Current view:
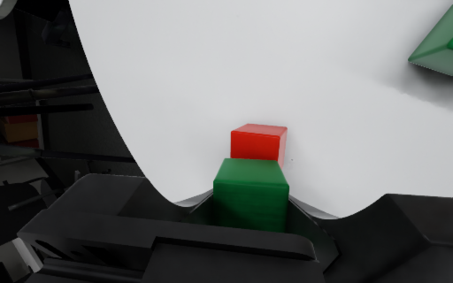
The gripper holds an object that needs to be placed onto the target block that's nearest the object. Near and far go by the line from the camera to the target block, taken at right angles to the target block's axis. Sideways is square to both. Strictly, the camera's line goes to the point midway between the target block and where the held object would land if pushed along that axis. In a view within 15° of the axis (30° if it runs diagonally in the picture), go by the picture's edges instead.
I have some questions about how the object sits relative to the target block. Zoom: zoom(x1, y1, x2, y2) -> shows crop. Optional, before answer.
zoom(190, 90, 350, 250)
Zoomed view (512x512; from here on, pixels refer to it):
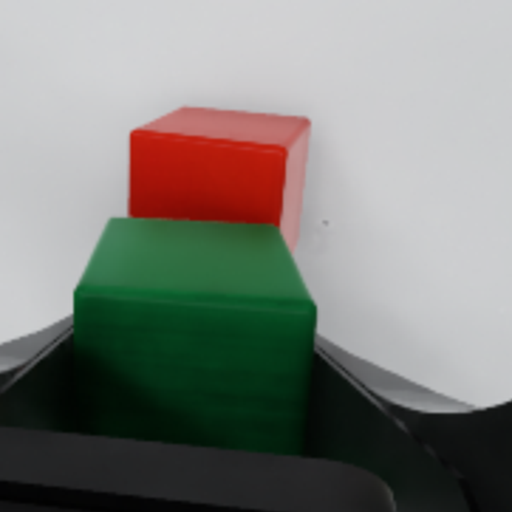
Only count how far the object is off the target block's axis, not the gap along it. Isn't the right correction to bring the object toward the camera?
Yes
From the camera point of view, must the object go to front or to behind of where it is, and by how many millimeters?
To front, 16.5 mm
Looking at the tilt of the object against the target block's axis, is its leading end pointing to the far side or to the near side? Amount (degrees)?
Far side, 14.9 degrees
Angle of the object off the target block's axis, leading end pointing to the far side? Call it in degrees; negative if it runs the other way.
14.9
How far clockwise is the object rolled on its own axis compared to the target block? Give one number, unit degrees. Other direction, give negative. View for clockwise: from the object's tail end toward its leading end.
-0.8
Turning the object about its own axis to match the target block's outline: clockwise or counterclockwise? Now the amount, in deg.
Clockwise, 0.8 degrees
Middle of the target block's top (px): [196, 216]
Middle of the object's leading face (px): [188, 296]
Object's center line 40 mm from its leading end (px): [188, 376]
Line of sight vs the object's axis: 26.1 degrees
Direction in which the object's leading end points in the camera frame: [0.13, -0.21, 0.97]
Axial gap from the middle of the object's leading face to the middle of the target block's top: 11.5 mm
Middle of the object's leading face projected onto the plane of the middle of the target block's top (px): [201, 280]
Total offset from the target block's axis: 21.6 mm
